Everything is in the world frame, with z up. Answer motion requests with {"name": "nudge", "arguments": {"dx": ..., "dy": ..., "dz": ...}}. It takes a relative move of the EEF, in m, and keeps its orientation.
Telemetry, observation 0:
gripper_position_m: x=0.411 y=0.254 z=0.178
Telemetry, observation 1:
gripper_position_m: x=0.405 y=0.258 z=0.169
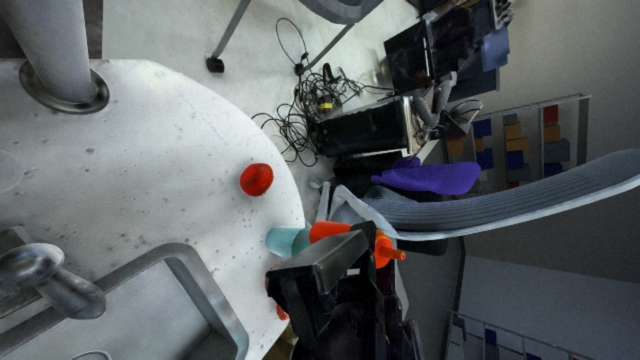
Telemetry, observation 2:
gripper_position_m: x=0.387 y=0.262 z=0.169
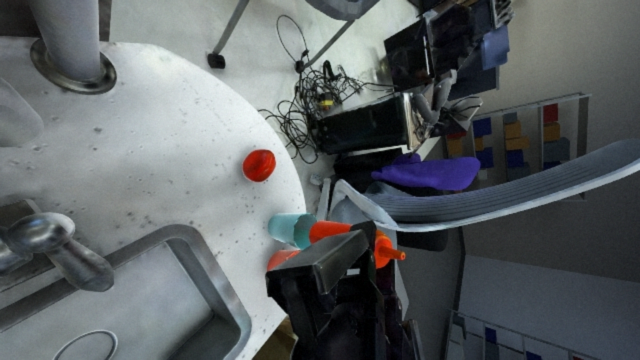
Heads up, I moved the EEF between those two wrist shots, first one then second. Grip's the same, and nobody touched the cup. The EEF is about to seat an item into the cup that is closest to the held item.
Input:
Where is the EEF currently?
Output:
x=0.387 y=0.262 z=0.169
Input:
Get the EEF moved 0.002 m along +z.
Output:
{"name": "nudge", "arguments": {"dx": 0.000, "dy": 0.000, "dz": 0.002}}
